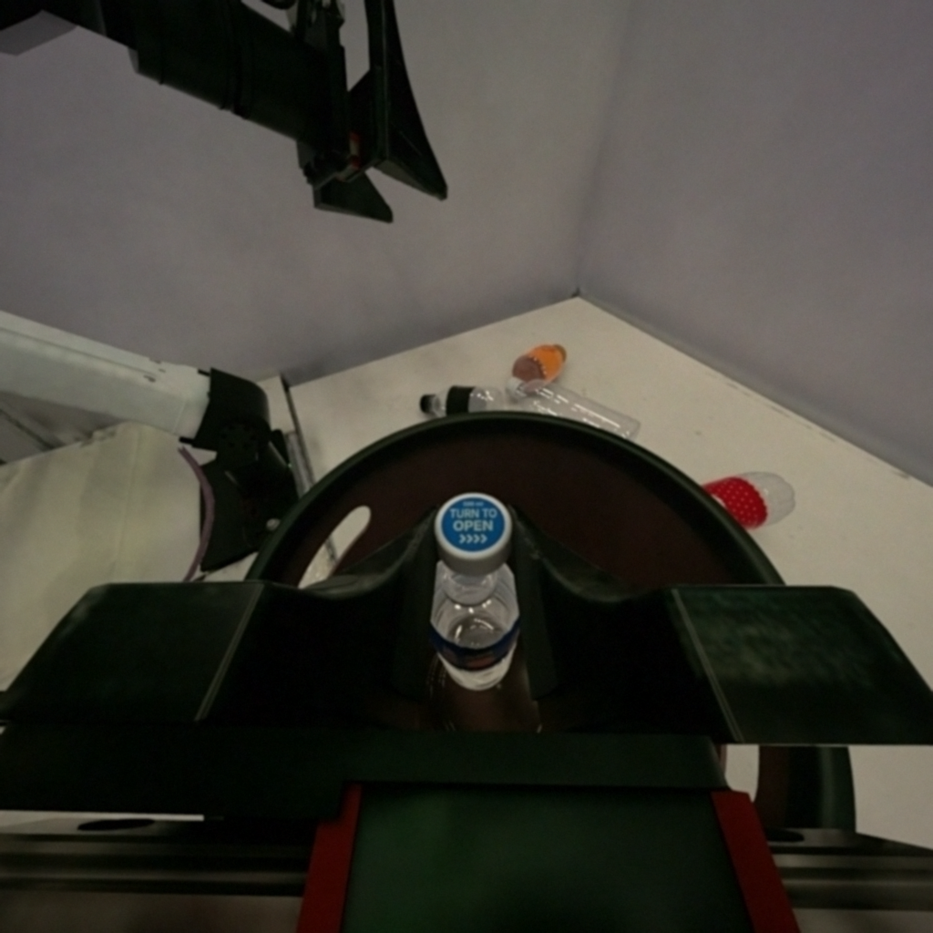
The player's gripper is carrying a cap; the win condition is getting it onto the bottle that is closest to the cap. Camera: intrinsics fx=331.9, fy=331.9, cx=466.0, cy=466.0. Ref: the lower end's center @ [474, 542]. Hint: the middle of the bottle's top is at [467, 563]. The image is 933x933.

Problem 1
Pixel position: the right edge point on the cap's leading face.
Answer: [510, 538]

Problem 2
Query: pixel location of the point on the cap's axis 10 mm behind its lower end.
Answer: [473, 529]

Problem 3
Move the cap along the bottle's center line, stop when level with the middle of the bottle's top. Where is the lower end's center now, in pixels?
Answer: [476, 571]

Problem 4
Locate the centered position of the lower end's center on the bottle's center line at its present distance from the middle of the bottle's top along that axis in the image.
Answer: [464, 534]

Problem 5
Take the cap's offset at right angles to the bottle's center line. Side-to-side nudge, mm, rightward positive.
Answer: -4 mm

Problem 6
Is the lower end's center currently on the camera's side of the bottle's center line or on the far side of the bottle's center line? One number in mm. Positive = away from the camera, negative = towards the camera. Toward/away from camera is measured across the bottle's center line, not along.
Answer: -4

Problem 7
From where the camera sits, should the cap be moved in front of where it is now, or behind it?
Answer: behind

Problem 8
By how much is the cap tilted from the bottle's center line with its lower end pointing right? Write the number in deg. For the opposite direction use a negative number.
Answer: -0.7

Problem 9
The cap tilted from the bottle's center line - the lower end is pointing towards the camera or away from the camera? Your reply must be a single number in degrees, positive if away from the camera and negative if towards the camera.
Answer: -1.8
